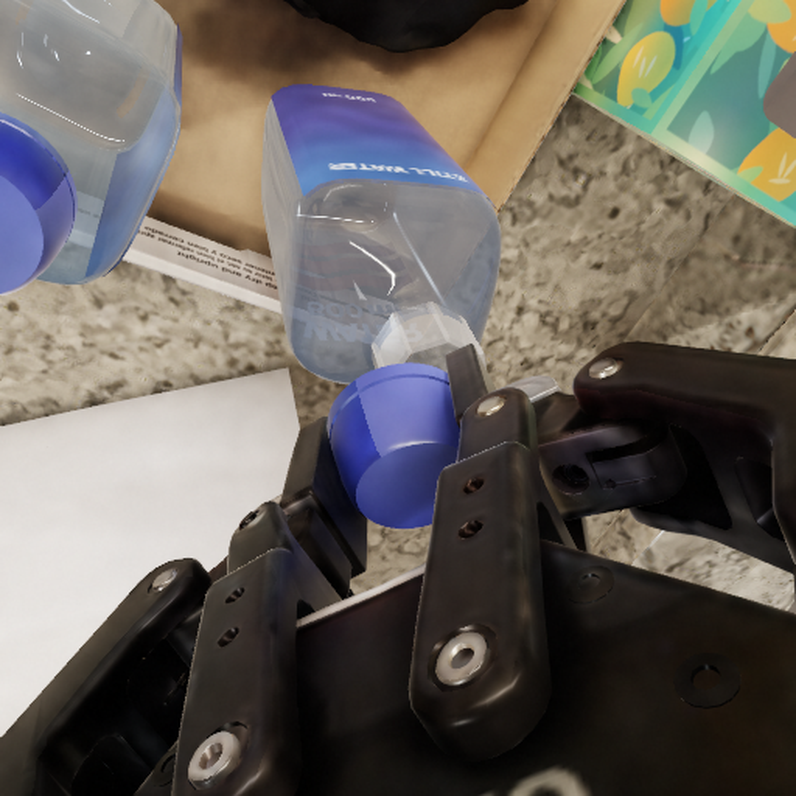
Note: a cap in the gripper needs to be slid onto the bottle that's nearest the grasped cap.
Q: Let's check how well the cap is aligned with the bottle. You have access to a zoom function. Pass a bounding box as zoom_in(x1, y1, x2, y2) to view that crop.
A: zoom_in(240, 250, 630, 640)
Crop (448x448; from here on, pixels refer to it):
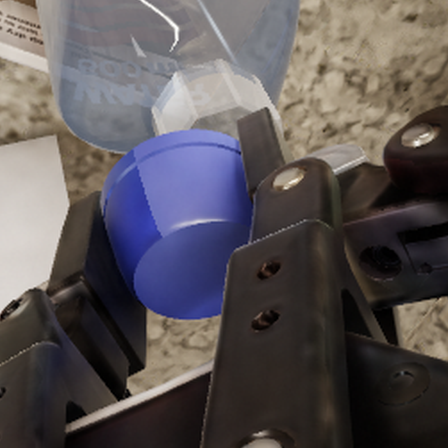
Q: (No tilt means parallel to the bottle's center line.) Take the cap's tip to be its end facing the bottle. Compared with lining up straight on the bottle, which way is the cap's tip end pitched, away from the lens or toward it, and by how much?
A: Toward the lens, 4°
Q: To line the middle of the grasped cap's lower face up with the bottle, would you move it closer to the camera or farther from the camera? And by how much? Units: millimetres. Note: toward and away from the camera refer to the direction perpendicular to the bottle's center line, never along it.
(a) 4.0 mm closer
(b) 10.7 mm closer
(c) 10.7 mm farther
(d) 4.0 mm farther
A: d
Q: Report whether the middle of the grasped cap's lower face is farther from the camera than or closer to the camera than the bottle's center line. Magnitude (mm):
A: 4.0 mm closer
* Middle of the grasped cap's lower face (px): (181, 191)
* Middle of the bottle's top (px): (227, 154)
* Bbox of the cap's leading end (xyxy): [100, 126, 260, 248]
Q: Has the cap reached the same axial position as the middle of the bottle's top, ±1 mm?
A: No
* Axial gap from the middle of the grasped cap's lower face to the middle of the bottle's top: 10.6 mm
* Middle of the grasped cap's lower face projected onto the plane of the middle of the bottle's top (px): (171, 159)
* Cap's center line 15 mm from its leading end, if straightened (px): (198, 241)
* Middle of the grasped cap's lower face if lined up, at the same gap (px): (241, 184)
